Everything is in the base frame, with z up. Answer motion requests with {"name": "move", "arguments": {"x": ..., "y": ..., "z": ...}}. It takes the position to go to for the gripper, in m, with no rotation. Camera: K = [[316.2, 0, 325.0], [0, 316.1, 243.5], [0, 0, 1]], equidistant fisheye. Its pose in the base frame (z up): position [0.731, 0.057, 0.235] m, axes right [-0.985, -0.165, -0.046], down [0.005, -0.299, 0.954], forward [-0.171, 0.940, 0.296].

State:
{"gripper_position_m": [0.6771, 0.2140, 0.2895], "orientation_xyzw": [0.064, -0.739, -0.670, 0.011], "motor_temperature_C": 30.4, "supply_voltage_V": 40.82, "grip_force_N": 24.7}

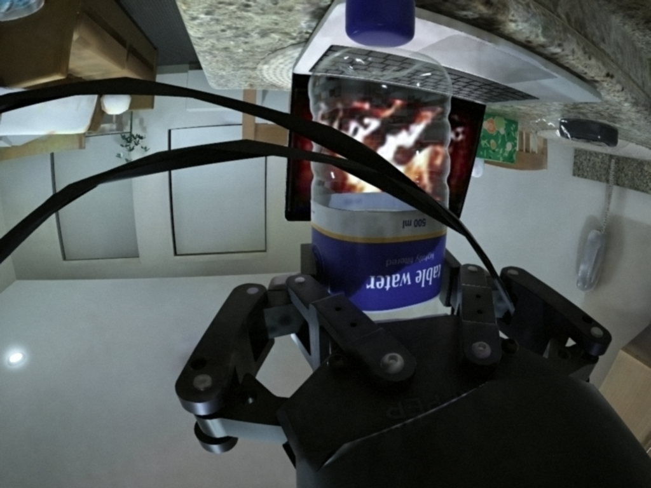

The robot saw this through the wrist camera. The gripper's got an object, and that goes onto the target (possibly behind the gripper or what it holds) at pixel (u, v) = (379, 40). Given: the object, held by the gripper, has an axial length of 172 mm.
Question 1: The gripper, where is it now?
[0.6771, 0.2140, 0.2895]
